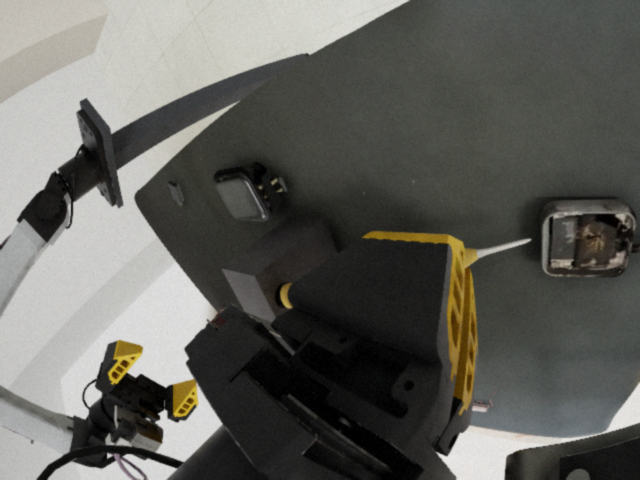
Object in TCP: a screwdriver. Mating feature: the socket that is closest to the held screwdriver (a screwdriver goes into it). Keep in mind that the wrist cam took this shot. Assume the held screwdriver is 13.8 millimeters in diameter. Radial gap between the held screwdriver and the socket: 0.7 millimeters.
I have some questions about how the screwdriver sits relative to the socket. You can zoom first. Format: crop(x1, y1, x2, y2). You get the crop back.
crop(220, 240, 320, 340)
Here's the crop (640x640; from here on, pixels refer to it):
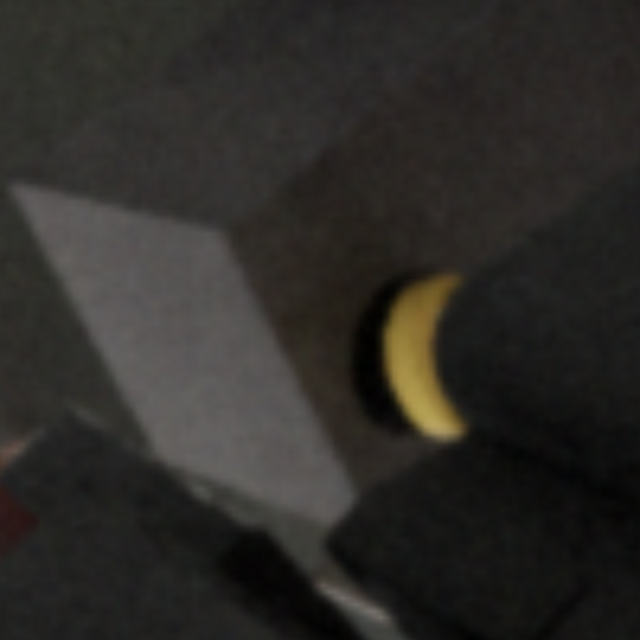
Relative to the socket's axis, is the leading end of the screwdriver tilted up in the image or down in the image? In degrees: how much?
19° down
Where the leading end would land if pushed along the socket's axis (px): (392, 351)
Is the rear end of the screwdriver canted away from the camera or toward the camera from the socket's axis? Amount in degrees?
4° away
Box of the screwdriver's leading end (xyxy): [377, 283, 477, 438]
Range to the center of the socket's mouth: 17.3 cm
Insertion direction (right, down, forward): [-0.76, -0.05, 0.65]
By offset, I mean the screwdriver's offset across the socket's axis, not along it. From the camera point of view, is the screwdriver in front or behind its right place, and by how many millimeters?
In front, 3 mm
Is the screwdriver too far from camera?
No
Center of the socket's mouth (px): (414, 351)
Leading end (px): (428, 361)
